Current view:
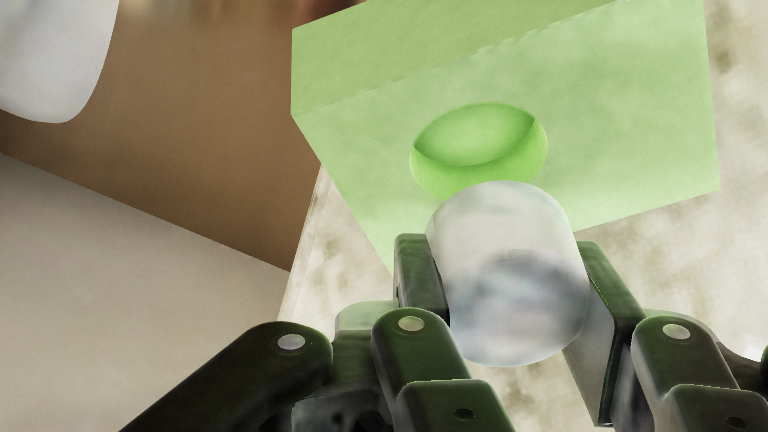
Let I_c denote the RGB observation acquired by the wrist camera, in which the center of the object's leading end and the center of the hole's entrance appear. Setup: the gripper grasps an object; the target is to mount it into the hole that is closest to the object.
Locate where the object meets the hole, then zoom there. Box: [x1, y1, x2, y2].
[300, 20, 690, 410]
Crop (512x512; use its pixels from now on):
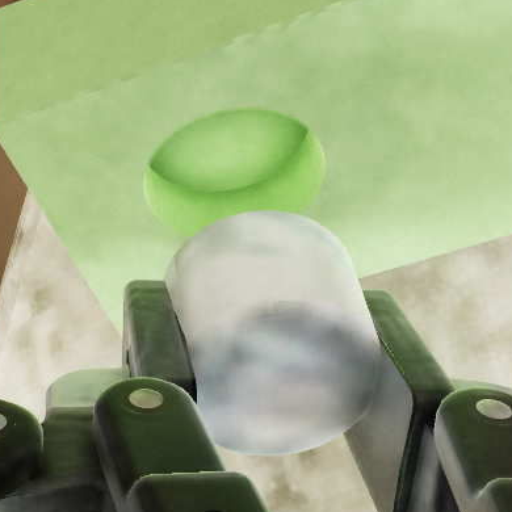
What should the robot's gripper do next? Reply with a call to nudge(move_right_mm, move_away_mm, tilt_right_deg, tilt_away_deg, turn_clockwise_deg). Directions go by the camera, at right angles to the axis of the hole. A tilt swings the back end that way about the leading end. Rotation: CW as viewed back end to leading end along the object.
nudge(0.1, 2.1, 0, 12, 0)
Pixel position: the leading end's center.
(257, 290)
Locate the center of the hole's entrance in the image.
(234, 178)
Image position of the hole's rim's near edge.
(219, 110)
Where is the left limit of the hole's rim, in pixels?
(145, 198)
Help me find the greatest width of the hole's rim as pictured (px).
184 px
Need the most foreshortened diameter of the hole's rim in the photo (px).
130 px
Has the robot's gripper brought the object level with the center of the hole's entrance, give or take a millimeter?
no
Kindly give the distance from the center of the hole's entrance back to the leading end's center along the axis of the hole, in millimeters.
28.1 mm
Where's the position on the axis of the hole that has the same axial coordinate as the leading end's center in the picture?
(259, 298)
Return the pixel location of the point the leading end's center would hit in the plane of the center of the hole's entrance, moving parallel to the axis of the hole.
(231, 170)
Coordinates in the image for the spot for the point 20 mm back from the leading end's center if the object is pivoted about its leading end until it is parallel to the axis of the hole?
(279, 394)
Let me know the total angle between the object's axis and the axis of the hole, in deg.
12°
